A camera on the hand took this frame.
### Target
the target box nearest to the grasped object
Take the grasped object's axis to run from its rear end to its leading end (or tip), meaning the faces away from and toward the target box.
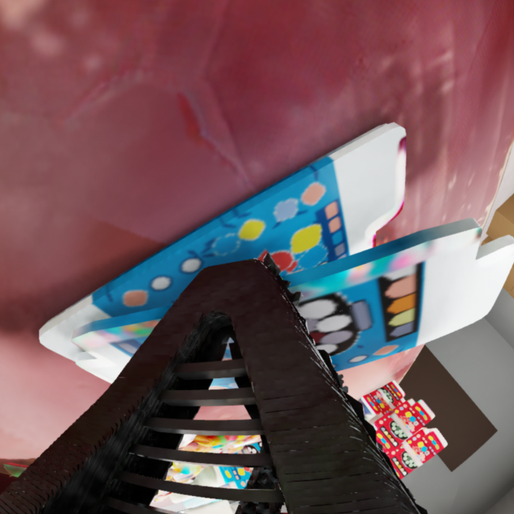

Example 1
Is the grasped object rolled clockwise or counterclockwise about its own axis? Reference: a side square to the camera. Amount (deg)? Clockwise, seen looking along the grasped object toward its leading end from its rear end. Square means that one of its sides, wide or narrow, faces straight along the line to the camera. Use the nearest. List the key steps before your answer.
Across its leading end, its midline runs from (100, 369) to (504, 264)
Square to the camera, that would run from (67, 348) to (485, 296)
So it's rolled about 15° counterclockwise
Answer: counterclockwise, 15 degrees
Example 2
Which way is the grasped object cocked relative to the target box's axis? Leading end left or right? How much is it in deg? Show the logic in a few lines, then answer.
Leading end at (279, 343)
10 mm back along its center line: (284, 376)
If it were straight, that would be at (296, 372)
The difference has a component of 13.0 px left
At about 3.83 px/mm, that's 13.0 / 3.83 = 3.4 mm
Its rear end leans asin(3.4 / 10) = 20° that way, so its leading end points right
Answer: right, 20 degrees
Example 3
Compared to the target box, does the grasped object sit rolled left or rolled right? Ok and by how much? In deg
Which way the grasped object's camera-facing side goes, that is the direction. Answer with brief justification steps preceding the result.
Across its leading end, its midline runs from (100, 369) to (504, 264)
Matched to the target box, that would run from (97, 368) to (503, 266)
So it's rolled about 1° left
Answer: left, 1 degree
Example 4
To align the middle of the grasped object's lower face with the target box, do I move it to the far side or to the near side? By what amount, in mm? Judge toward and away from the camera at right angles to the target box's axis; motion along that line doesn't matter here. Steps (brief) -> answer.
Leading end at (279, 343), target box at (245, 287)
Gap along the axis ≈ 25.0 mm
Pushed straight on, it lands at (243, 279)
Its miss has a component of 8.2 px to the near side
Scale that way ≈ 1.77 px/mm
Offset = 8.2 / 1.77 = 4.6 mm
Answer: far side, 4.6 mm
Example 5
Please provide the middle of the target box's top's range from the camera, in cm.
10.3 cm
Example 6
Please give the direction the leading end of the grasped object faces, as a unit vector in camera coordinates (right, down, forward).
[-0.14, -0.65, 0.75]
